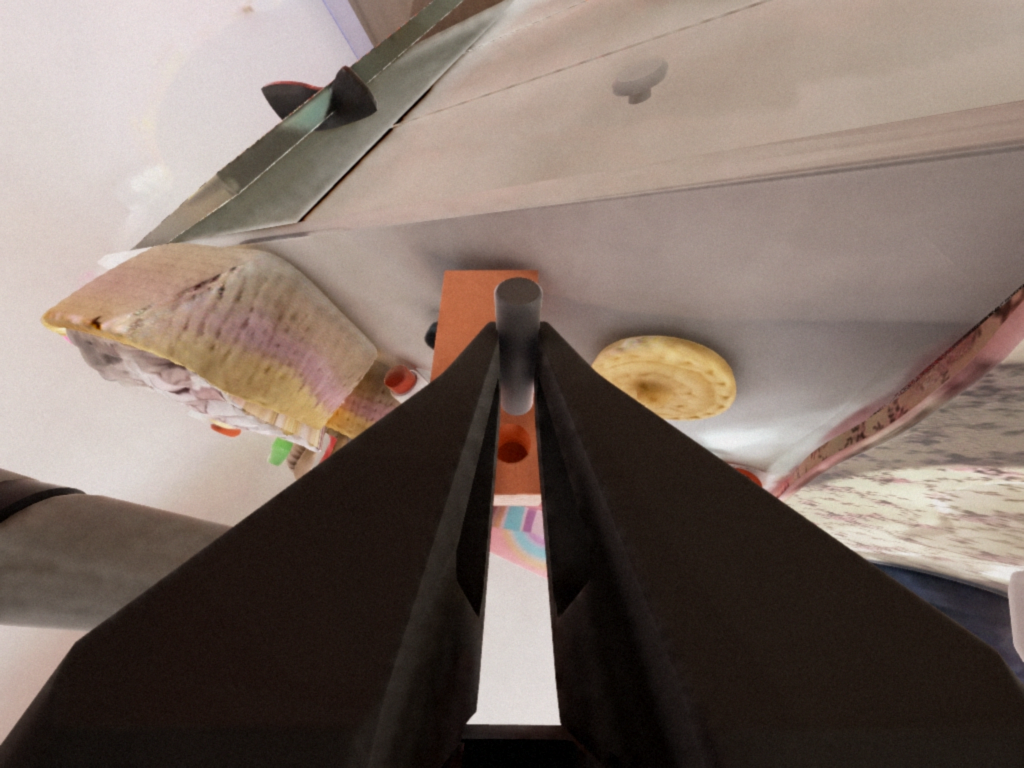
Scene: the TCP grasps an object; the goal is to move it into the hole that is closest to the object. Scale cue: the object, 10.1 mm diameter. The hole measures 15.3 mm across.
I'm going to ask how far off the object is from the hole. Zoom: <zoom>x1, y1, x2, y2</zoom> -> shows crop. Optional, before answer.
<zoom>420, 290, 640, 510</zoom>
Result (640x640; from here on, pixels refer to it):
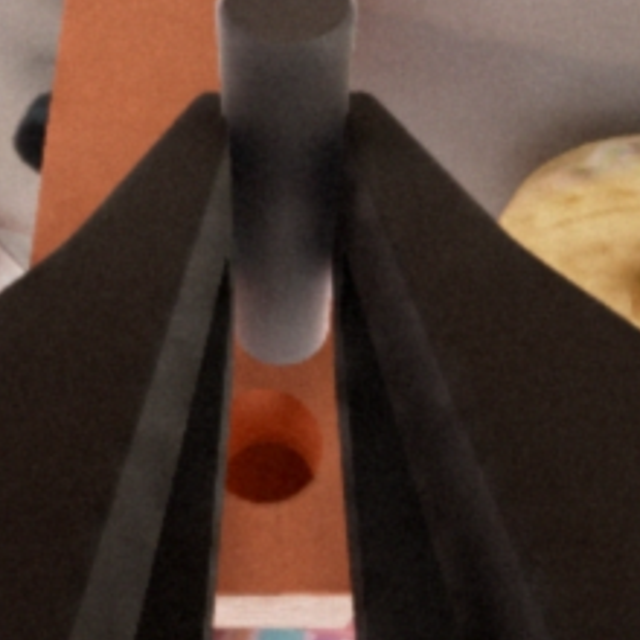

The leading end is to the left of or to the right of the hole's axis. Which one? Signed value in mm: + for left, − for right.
-2

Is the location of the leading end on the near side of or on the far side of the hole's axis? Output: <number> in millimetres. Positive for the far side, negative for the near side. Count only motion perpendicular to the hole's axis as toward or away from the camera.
6

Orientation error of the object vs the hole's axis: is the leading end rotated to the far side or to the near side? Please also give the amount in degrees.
Near side, 10°

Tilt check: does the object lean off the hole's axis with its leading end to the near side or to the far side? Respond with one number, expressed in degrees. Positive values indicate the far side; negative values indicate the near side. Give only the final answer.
-10

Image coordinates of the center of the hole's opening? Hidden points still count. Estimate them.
(264, 444)

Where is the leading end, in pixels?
(280, 332)

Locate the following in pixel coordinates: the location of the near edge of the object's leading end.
(282, 372)

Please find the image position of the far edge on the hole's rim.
(263, 388)

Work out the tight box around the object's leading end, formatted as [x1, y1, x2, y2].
[234, 294, 326, 372]

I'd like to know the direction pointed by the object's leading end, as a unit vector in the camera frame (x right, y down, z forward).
[0.00, 0.58, 0.81]

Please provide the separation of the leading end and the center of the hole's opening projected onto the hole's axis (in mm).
24 mm

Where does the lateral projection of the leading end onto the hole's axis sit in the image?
(261, 386)

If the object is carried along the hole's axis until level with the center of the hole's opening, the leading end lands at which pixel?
(280, 398)
